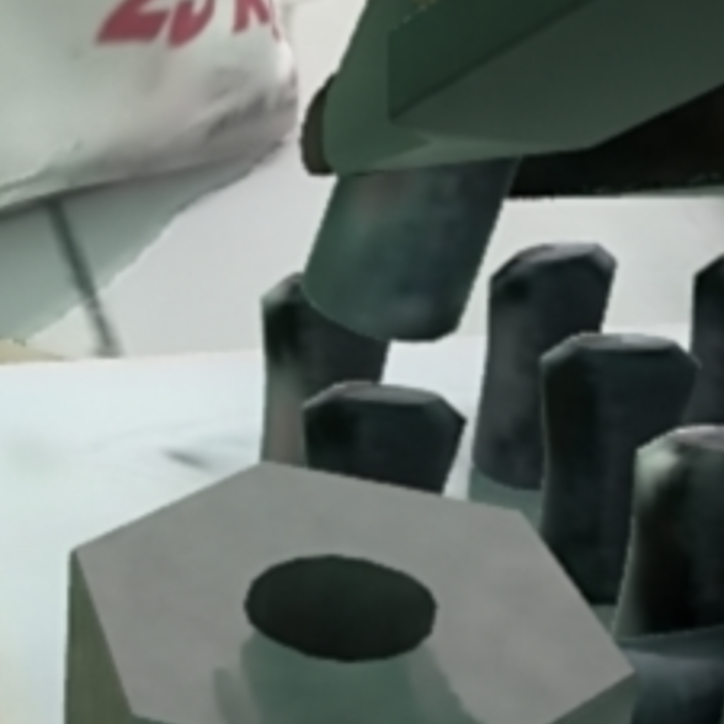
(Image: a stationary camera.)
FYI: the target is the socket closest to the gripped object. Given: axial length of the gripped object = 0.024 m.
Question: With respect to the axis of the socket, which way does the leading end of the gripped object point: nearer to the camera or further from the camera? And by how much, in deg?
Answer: 4.4 degrees nearer
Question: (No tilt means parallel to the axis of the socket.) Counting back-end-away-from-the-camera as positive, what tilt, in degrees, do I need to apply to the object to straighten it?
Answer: -4.4 degrees
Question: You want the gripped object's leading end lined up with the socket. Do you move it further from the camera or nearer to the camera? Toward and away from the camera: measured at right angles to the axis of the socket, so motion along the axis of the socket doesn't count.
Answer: Nearer
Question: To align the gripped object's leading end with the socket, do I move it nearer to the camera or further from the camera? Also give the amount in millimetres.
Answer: 7 mm nearer
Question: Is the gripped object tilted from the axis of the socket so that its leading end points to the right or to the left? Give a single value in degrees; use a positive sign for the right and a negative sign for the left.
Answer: -11.7
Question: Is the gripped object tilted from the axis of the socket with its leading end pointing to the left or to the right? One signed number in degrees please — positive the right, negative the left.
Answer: -11.7
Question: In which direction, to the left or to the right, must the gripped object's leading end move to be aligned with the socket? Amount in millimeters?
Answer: 0 mm
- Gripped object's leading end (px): [376, 308]
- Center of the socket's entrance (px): [339, 605]
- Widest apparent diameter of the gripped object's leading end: 164 px
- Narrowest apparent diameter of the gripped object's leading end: 60 px
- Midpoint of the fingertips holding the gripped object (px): [392, 156]
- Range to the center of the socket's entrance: 14.7 cm
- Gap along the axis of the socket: 21 mm
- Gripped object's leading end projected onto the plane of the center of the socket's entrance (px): [346, 552]
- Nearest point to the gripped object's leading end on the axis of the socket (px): [370, 355]
